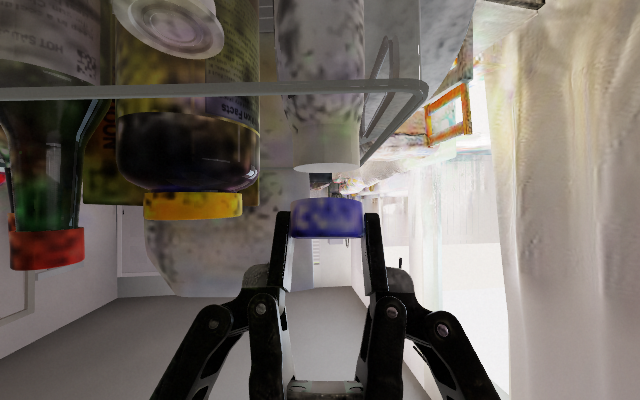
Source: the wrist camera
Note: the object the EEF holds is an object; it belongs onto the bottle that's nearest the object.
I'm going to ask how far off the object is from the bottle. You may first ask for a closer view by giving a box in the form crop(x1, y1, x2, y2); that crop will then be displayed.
crop(290, 150, 410, 270)
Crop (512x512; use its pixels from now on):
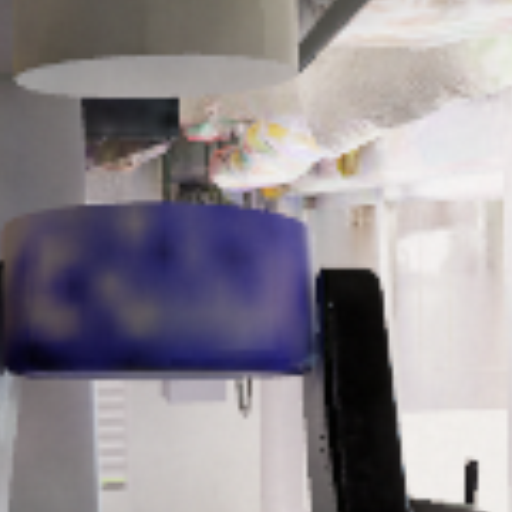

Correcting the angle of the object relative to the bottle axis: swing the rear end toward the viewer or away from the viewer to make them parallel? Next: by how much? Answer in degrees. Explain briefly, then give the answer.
If it were straight, the object would be seen about 90° from end-on
It's seen about 80° from end-on
Its rear end leans 90 - 80 = 10° toward the viewer, so its leading end points away from the viewer
=> away, 10 degrees
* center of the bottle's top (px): [155, 80]
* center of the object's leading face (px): [156, 231]
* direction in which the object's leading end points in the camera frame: [0.00, -0.98, 0.19]
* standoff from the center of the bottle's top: 18.7 mm
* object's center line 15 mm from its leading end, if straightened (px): [157, 352]
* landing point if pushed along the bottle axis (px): [154, 80]
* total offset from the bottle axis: 0.1 mm
